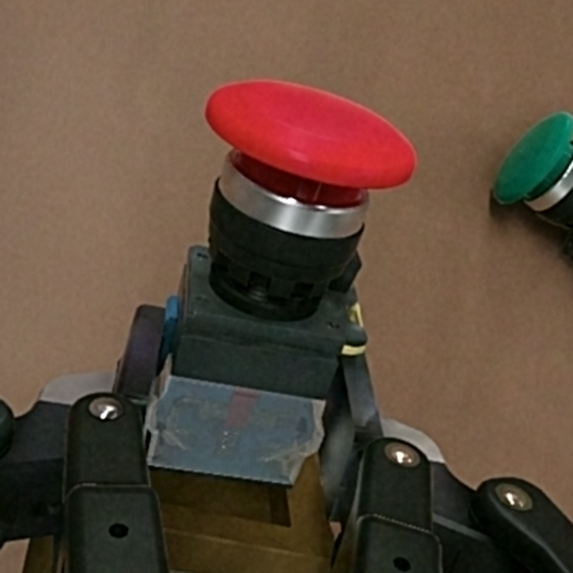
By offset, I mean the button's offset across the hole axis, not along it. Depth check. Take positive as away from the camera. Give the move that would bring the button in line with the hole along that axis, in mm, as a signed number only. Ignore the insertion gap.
+2.6
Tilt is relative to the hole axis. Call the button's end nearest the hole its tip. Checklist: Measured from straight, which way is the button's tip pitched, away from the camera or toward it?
The tip is pitched 10° away from the camera.
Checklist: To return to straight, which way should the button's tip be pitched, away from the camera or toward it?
The tip should be pitched 10° toward the camera.
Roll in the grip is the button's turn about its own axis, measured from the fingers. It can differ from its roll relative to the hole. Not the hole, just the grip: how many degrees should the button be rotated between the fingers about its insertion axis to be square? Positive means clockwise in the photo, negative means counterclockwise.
4°
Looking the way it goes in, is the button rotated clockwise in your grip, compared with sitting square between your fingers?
No
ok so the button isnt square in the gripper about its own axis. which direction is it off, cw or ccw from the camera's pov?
ccw
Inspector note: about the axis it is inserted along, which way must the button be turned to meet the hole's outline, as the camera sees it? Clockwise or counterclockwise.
clockwise
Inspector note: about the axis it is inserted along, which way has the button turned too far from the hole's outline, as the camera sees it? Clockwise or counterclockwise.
counterclockwise
